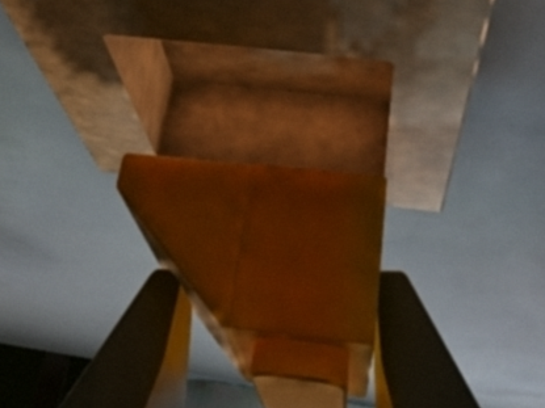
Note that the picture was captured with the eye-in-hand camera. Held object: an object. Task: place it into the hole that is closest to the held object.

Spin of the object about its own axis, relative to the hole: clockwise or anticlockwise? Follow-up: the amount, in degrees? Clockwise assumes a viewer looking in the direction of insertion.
0.7 degrees clockwise
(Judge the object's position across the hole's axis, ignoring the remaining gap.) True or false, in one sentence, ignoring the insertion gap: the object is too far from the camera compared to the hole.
True, it is too far from the camera.
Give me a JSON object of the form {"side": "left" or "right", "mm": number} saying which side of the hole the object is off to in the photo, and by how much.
{"side": "right", "mm": 3}
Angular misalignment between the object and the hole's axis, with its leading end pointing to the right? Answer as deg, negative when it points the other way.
-1.4
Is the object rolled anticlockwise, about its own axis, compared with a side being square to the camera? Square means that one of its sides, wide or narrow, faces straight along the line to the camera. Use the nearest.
Yes
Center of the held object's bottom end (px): (261, 211)
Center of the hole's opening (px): (256, 115)
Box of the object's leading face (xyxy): [122, 149, 387, 261]
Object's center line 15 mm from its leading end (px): (245, 324)
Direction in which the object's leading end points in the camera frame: [0.14, -0.85, 0.50]
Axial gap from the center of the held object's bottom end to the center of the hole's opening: 12 mm
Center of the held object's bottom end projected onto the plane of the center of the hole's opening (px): (275, 128)
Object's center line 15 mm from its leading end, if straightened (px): (242, 323)
